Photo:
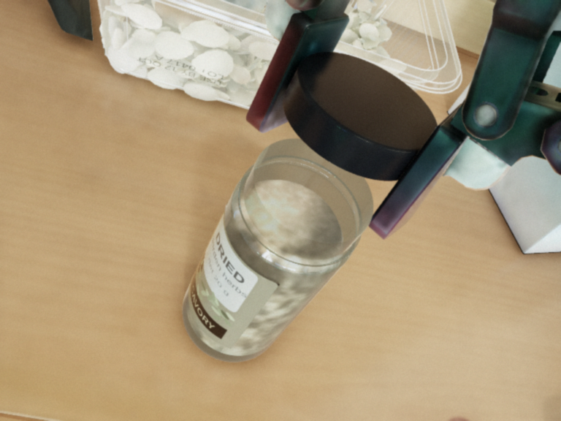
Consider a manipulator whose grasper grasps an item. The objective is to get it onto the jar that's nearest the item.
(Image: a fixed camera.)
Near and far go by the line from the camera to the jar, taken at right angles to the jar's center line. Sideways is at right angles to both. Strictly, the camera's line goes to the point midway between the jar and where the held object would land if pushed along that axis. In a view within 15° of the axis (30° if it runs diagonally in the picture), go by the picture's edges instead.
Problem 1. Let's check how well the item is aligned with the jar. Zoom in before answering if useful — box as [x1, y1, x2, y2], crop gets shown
[200, 40, 480, 320]
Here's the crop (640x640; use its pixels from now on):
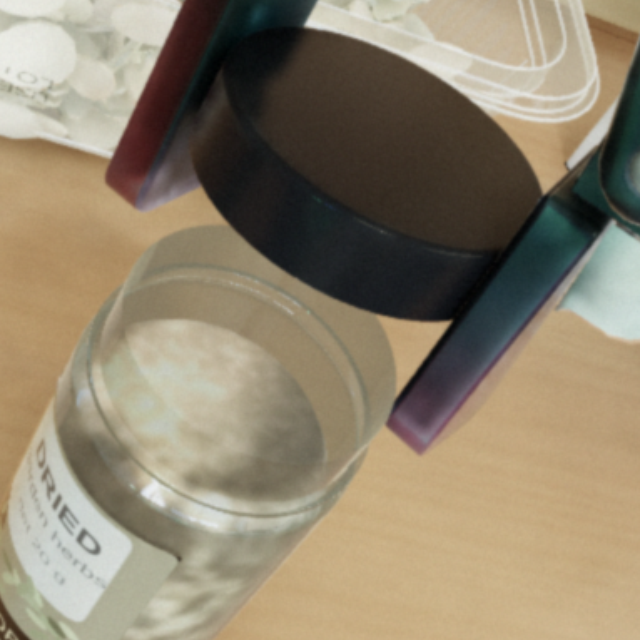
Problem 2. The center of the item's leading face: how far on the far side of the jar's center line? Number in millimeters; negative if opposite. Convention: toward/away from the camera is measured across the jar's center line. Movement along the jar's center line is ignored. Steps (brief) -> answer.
Lower end at (348, 199), jar at (263, 337)
Gap along the axis ≈ 8.8 mm
Pushed straight on, it lands at (318, 245)
Its miss has a component of 106.5 px farther from the camera
Scale that way ≈ 5.42 px/mm
Offset = 106.5 / 5.42 = 19.6 mm
Final answer: 19.6
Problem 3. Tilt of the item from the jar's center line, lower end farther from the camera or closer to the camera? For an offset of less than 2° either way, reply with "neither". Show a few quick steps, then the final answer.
If it were straight, the item would be seen about 52° from end-on
It's seen about 61° from end-on
Its top leans 61 - 52 = 9° farther from the camera, so its lower end points closer to the camera
Final answer: Closer
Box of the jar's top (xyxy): [122, 225, 397, 463]
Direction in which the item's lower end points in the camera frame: [-0.37, 0.66, 0.65]
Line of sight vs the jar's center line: 45°
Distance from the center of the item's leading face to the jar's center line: 19.7 mm
